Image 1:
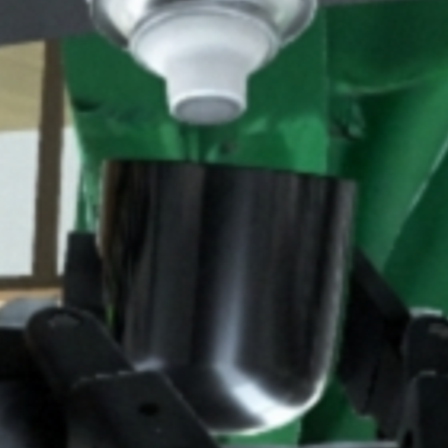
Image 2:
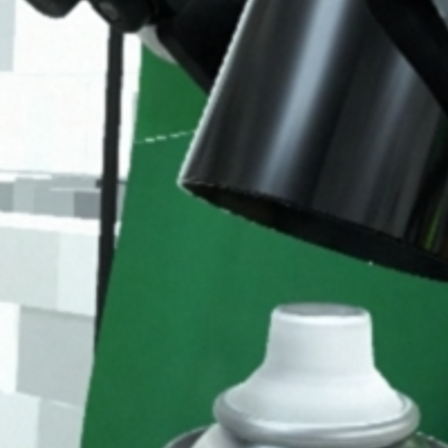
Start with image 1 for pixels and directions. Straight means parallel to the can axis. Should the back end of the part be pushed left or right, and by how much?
Right, 7°
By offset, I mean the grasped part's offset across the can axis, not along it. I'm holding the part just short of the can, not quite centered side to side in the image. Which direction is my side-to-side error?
Rightward.
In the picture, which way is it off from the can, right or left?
right
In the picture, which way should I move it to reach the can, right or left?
left
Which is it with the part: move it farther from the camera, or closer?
Move it closer to the camera, 7 mm.
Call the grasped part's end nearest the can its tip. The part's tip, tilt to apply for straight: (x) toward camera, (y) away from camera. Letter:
y
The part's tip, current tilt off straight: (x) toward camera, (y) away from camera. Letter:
x
